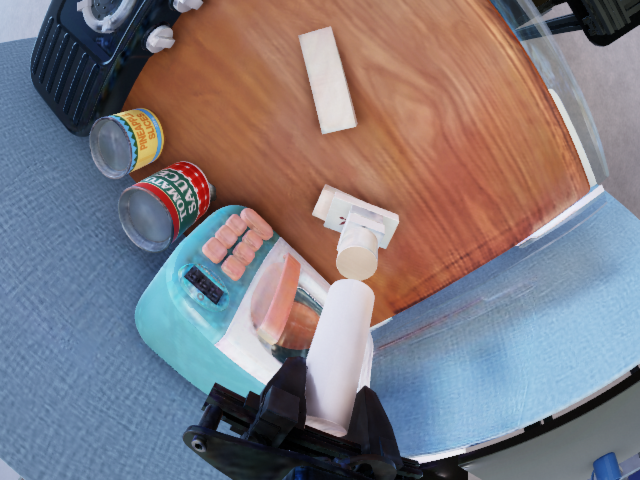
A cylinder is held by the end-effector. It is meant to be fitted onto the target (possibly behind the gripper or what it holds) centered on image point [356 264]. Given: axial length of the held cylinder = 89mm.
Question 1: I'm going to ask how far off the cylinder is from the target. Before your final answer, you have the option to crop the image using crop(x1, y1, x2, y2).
crop(210, 220, 470, 480)
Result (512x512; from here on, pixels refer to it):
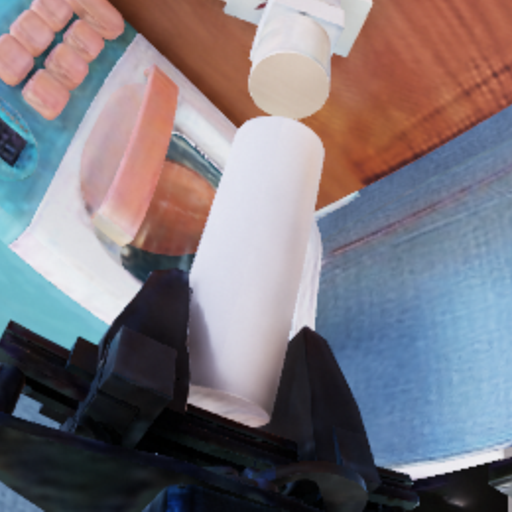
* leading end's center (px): (278, 148)
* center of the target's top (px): (288, 87)
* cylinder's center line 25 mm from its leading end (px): (263, 208)
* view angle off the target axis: 33°
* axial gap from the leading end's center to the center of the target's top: 29.8 mm
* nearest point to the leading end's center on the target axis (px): (281, 137)
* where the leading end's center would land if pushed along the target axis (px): (286, 97)
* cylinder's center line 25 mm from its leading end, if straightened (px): (270, 201)
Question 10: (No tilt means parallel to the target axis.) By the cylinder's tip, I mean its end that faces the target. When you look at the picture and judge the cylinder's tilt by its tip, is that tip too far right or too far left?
The tip is too far right.
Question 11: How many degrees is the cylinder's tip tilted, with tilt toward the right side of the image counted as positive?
4°
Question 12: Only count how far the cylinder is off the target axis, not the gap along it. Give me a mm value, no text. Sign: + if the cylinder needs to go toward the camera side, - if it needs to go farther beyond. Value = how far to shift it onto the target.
4.5
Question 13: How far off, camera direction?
4.5 mm too far from the camera.
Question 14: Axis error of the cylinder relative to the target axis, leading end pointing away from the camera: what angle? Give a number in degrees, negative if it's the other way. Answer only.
-9
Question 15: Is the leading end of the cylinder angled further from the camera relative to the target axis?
no
